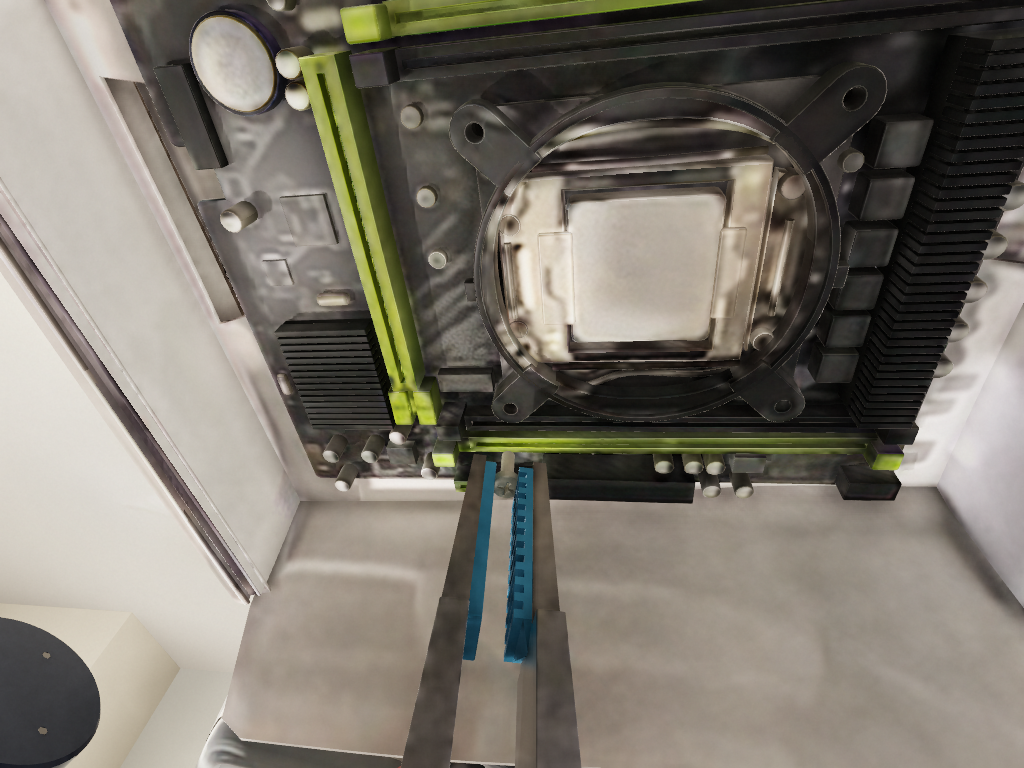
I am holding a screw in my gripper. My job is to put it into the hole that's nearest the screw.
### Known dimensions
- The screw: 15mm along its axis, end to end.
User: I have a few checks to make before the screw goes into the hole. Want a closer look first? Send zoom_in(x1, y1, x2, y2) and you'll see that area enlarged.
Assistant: zoom_in(430, 380, 560, 510)
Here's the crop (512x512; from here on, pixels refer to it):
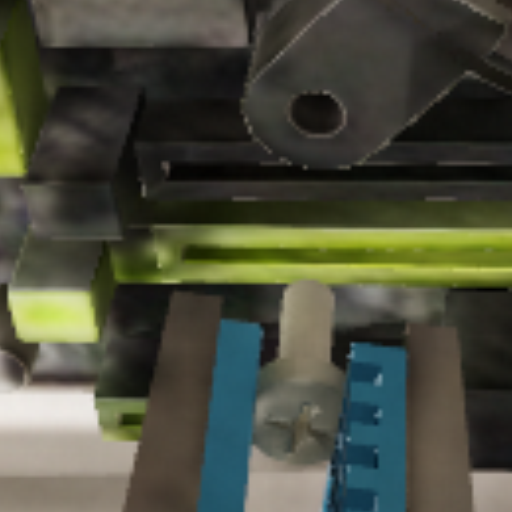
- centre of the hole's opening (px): [316, 114]
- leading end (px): [308, 296]
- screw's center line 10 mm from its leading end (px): [302, 380]
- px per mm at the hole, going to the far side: 9.9
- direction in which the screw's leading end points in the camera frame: [0.04, -0.51, 0.86]
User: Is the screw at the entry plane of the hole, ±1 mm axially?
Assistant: no
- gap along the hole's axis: 10.3 mm
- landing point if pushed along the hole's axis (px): [324, 208]
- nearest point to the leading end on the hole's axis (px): [299, 199]
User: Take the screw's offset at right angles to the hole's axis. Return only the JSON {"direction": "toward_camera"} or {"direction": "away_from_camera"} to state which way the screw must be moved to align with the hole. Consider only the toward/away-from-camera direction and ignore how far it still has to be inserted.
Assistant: {"direction": "toward_camera"}
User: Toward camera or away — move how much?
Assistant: 9.5 mm toward the camera.
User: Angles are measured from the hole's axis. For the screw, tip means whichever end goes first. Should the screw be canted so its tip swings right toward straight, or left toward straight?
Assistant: Right
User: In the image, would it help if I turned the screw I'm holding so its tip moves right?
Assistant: Yes
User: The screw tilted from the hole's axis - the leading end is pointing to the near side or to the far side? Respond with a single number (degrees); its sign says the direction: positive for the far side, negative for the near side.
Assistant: 6
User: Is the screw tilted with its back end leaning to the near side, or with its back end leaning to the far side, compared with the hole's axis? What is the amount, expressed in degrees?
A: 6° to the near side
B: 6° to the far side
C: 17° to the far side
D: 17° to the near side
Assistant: A
